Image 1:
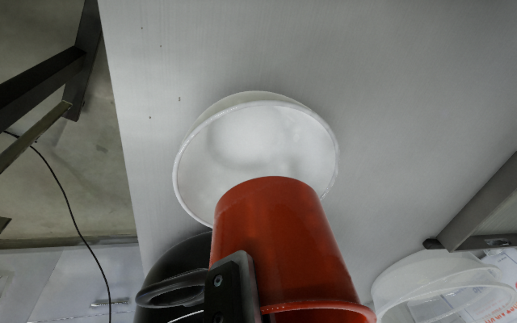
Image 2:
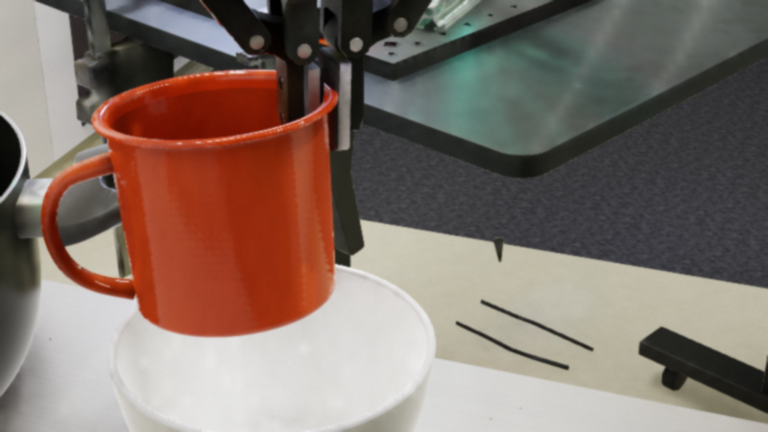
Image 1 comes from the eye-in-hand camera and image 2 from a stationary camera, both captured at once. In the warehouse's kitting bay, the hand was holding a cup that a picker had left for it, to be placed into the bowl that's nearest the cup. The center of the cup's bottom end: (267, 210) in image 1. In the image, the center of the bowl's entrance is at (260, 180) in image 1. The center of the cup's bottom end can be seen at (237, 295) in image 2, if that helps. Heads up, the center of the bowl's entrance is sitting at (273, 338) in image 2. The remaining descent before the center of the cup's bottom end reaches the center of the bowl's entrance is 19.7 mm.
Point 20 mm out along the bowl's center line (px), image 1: (266, 198)
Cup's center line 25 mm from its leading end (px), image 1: (271, 240)
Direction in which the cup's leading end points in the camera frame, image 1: [-0.09, -0.66, 0.75]
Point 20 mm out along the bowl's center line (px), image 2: (271, 296)
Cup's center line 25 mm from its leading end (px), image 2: (230, 237)
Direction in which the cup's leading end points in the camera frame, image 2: [0.06, 0.93, 0.37]
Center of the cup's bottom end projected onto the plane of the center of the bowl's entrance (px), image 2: (240, 337)
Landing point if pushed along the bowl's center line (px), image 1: (262, 192)
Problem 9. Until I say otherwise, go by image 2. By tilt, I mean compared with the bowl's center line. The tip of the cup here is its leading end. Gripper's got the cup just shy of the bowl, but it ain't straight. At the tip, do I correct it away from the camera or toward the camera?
Away
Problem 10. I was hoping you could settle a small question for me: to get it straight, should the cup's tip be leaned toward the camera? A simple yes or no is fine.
No
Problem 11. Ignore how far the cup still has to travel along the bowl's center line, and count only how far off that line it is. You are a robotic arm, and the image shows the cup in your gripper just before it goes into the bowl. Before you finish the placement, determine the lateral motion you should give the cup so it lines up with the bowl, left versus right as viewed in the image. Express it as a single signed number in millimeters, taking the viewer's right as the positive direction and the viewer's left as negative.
+13.2 mm
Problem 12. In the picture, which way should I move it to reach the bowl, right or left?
right
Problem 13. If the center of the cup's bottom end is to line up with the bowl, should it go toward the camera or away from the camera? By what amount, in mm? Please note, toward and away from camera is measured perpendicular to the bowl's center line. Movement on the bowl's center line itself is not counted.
2.5 mm toward
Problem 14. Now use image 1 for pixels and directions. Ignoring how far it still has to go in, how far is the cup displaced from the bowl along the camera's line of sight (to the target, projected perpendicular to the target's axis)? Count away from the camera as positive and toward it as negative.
+13.3 mm
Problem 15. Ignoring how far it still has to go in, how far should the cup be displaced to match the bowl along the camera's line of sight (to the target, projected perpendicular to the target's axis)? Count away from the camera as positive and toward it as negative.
-13.3 mm
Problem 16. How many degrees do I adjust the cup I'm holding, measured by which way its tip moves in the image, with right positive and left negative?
-6°
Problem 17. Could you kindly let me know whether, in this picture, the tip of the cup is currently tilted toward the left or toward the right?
The tip is tilted toward the right.
